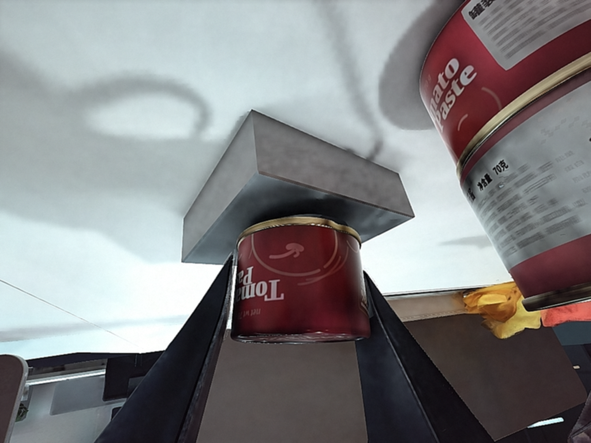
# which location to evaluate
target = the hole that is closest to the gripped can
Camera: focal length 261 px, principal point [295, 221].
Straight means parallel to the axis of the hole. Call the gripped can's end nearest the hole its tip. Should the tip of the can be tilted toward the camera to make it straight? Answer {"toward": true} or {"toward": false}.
{"toward": true}

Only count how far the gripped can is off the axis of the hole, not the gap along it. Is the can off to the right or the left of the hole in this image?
The right

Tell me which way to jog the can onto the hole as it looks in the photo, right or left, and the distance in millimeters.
Left, 1.0 millimeters

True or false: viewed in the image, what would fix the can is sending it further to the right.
False

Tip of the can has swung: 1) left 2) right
2

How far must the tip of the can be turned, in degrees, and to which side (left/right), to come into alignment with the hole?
7.3 degrees, left

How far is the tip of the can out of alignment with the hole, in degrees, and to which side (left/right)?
7.3 degrees, right

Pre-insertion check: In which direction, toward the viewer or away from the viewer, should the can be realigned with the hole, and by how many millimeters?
Away from the viewer, 16.0 mm
